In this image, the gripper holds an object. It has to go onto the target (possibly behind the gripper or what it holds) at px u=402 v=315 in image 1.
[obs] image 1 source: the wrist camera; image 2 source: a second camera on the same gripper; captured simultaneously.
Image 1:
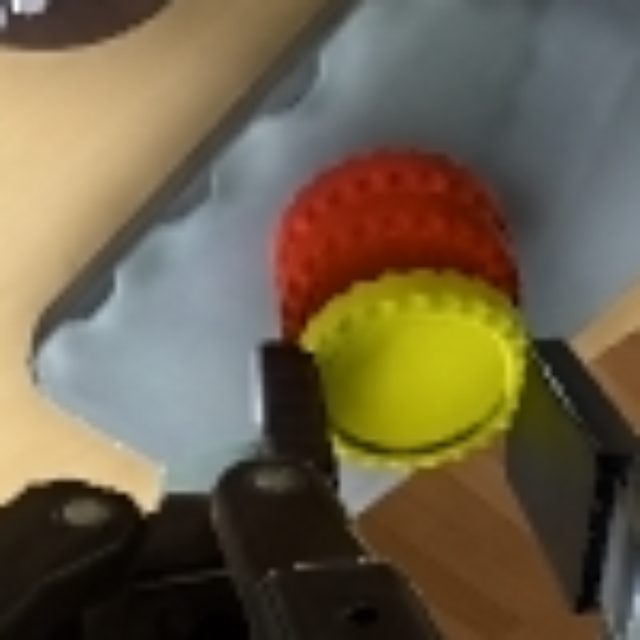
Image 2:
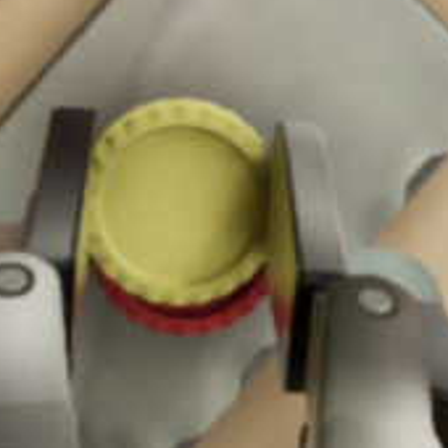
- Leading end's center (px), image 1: [410, 359]
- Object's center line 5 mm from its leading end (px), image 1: [415, 384]
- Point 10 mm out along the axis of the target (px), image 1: [412, 367]
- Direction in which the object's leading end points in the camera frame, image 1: [-0.02, -0.45, 0.89]
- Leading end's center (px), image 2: [179, 195]
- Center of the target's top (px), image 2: [187, 241]
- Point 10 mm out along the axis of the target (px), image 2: [190, 264]
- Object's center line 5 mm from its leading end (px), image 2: [180, 205]
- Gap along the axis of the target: 0.3 mm
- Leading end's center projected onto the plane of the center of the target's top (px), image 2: [179, 194]
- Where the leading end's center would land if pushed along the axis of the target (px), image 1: [410, 358]

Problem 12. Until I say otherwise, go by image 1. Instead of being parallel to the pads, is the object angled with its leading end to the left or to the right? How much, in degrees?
Unclear from this view: probably between 22 degrees left and 12 degrees right. A closer look or another angle would help.

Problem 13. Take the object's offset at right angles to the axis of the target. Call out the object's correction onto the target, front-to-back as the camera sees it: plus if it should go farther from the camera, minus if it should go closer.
-7.9 mm

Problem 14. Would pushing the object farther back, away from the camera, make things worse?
Yes
